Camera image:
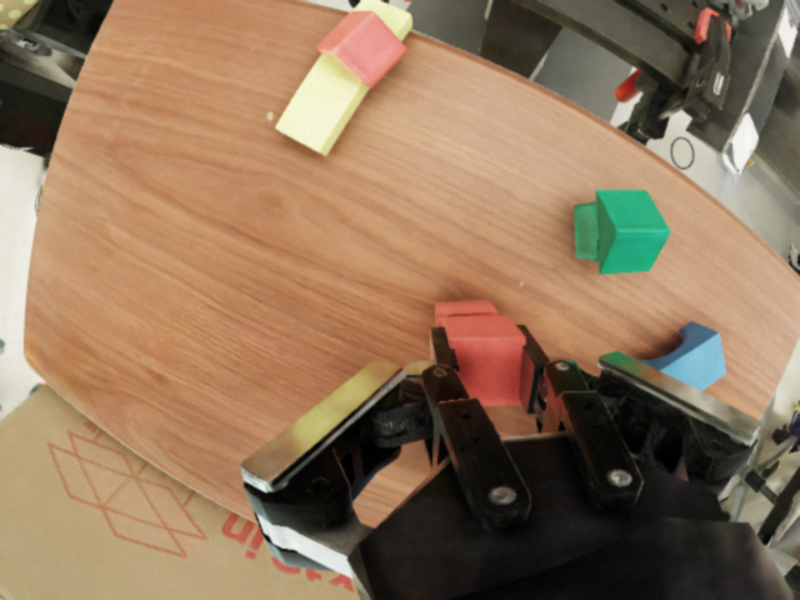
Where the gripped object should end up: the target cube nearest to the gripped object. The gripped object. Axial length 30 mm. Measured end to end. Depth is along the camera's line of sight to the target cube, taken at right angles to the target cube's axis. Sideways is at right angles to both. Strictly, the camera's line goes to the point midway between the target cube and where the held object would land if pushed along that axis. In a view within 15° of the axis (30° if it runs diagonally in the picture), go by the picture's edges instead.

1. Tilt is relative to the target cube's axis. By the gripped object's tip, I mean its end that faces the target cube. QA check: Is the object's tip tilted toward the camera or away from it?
The tip is tilted 4° toward the camera.

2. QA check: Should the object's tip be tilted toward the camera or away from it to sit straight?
The tip should be tilted 4° away from the camera.

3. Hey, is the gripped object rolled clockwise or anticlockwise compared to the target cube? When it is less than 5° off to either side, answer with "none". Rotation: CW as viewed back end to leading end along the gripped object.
none

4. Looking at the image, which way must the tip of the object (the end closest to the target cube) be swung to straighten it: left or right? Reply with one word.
right

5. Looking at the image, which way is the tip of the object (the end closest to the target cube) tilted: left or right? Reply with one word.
left

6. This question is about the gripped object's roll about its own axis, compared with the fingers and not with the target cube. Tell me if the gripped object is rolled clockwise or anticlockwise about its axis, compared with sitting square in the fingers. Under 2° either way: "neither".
neither

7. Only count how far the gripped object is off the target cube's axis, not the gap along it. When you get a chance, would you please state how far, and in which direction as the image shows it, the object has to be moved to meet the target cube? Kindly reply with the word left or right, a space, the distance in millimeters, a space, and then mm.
left 2 mm

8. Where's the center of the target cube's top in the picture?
(468, 343)

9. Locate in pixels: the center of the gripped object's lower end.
(474, 346)

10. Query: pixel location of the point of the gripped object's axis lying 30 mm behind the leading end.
(487, 372)

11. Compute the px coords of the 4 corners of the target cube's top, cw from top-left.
(435, 314), (498, 310), (499, 371), (439, 375)

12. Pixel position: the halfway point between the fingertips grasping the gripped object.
(476, 346)

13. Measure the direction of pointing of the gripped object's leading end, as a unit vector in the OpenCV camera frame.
[0.01, -0.22, 0.98]

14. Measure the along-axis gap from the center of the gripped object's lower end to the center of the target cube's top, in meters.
0.007 m

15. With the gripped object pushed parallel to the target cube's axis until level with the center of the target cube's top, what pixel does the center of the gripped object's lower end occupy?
(472, 342)

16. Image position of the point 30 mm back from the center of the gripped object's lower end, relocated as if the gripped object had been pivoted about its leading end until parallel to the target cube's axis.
(482, 369)
